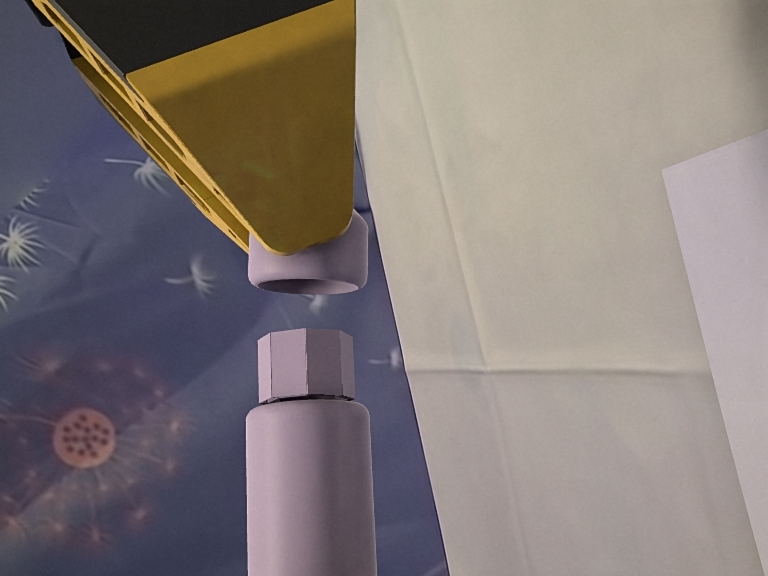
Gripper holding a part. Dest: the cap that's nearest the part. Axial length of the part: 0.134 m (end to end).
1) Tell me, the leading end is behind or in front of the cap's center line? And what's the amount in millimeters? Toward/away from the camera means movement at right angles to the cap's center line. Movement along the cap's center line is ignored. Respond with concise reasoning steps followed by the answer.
Leading end at [305, 338], cap at [308, 286]
Gap along the axis ≈ 9.5 mm
Pushed straight in, it lands at [306, 286]
Its miss has a component of 0.5 px toward the viewer
Scale that way ≈ 0.84 px/mm
Offset = 0.5 / 0.84 = 0.6 mm
=> 0.6 mm in front
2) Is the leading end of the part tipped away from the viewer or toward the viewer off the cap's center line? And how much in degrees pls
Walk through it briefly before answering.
If it were straight, the part would be seen about 84° from end-on
It's seen about 78° from end-on
Its rear end leans 84 - 78 = 6° toward the viewer, so its leading end points away from the viewer
=> 6° away
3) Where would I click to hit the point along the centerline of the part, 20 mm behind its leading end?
[308, 451]
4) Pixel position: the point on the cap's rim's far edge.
[307, 294]
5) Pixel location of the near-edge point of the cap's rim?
[308, 278]
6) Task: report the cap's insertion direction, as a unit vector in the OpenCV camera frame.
[0.01, -0.99, 0.15]
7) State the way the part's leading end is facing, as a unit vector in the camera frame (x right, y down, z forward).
[-0.05, -0.96, 0.26]
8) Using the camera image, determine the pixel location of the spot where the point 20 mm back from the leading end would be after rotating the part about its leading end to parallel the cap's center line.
[302, 451]
